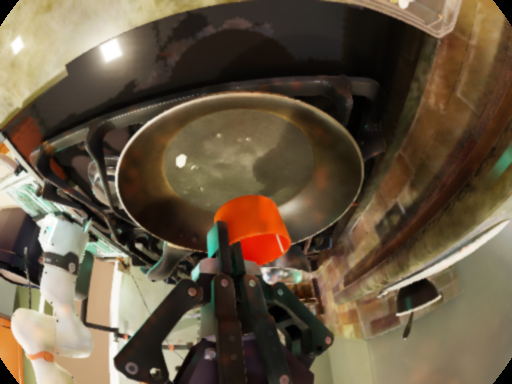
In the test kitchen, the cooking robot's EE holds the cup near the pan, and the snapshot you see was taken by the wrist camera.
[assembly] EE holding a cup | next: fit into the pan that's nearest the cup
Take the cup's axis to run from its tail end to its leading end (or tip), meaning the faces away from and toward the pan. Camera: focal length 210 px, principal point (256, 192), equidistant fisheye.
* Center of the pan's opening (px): (240, 210)
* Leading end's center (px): (245, 214)
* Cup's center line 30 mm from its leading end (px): (253, 246)
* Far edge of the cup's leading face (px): (246, 230)
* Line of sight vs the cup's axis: 54°
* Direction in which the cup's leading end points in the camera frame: [-0.24, -0.72, 0.65]
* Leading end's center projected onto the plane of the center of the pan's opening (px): (244, 209)

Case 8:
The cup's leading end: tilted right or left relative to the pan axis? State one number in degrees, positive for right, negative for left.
-8

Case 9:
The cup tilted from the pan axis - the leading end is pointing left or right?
Left

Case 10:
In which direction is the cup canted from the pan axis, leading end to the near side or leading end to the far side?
Far side

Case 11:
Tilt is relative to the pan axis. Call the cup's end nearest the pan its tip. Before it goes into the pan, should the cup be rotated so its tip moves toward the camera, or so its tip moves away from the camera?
It should be rotated so its tip moves toward the camera.
